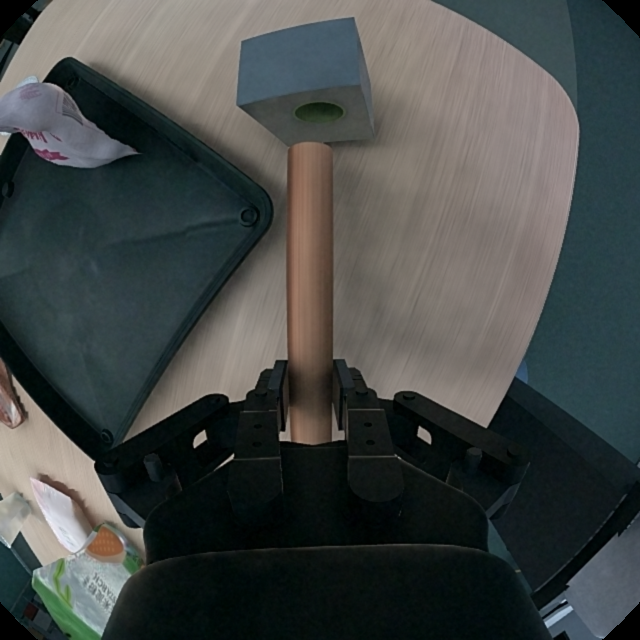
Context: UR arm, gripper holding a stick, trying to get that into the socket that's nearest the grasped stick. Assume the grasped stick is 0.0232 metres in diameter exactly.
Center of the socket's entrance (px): (319, 113)
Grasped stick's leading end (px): (310, 150)
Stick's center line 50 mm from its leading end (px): (309, 242)
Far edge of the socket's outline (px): (319, 122)
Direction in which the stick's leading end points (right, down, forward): [0.00, -0.99, -0.15]
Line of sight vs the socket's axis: 63 deg
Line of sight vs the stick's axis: 65 deg
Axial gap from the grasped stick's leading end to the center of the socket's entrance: 21.6 mm
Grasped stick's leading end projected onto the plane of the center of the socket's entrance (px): (309, 114)
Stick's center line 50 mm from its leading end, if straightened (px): (312, 243)
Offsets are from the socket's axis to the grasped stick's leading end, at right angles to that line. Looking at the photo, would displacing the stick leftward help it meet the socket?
No
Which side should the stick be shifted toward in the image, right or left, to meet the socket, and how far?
Right, 5.0 mm
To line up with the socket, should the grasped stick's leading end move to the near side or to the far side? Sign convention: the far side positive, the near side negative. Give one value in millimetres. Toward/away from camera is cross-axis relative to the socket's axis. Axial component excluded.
-1.7
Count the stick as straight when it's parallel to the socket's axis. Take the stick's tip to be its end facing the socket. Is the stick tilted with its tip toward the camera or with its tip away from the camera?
It's tilted 5° with its tip away from the camera.
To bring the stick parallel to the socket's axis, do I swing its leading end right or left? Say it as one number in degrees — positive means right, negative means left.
-1
